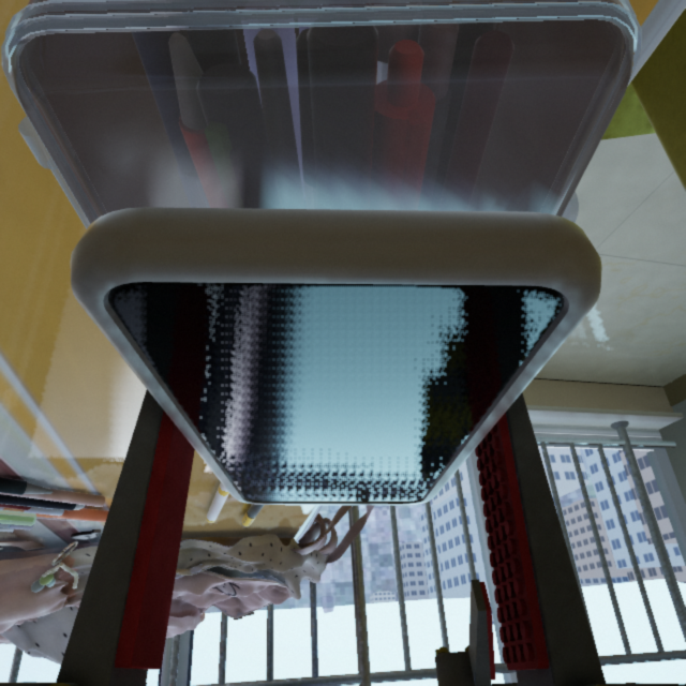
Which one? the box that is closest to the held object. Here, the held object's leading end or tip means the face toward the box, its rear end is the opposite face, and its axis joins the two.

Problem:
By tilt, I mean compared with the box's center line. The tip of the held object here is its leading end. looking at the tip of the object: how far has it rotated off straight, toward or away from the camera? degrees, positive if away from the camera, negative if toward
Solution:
-2°

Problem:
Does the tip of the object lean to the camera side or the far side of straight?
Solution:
It leans to the camera side, by 2°.

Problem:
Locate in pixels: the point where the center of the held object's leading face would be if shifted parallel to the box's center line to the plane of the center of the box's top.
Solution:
(334, 388)

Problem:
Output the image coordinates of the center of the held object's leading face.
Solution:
(335, 407)

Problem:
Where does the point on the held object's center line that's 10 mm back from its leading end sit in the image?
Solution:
(335, 445)

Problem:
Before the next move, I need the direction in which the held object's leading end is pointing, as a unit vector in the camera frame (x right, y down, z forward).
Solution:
[0.00, -0.89, 0.46]

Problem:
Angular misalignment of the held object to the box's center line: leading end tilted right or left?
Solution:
right

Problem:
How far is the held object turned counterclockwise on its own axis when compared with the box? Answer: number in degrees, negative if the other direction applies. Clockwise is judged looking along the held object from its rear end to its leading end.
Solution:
-1

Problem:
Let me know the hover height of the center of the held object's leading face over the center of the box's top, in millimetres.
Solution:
5.4 mm

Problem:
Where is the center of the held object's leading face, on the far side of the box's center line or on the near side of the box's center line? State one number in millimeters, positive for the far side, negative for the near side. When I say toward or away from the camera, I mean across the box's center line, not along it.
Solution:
0.0

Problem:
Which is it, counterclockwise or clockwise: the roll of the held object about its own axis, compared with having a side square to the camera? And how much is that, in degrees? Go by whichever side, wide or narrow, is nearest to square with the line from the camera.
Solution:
0 deg

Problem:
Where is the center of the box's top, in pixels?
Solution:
(335, 388)

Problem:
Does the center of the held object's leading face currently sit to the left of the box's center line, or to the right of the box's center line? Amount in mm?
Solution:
left, 0.2 mm
